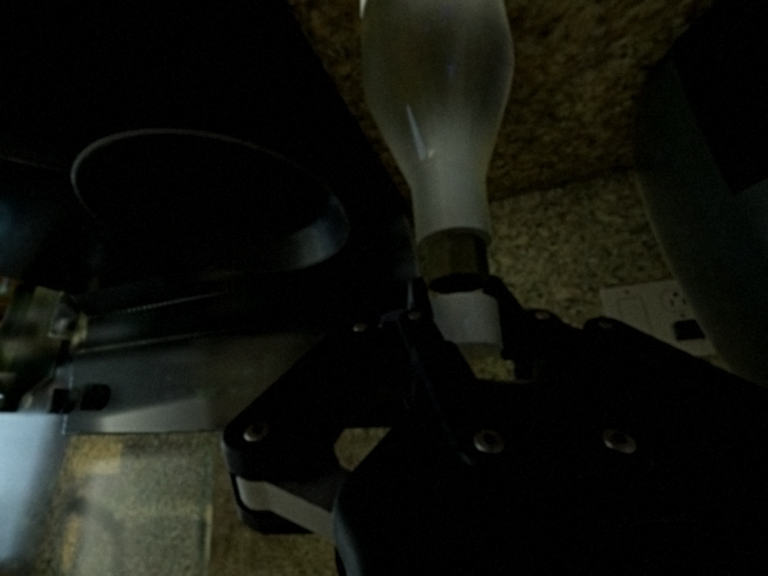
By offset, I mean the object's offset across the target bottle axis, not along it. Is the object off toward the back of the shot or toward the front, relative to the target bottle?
Toward the back
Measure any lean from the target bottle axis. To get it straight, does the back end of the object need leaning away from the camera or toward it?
Away from the camera
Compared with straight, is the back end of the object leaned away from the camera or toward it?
Toward the camera
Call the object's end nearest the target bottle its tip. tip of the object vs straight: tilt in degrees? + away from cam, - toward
+4°
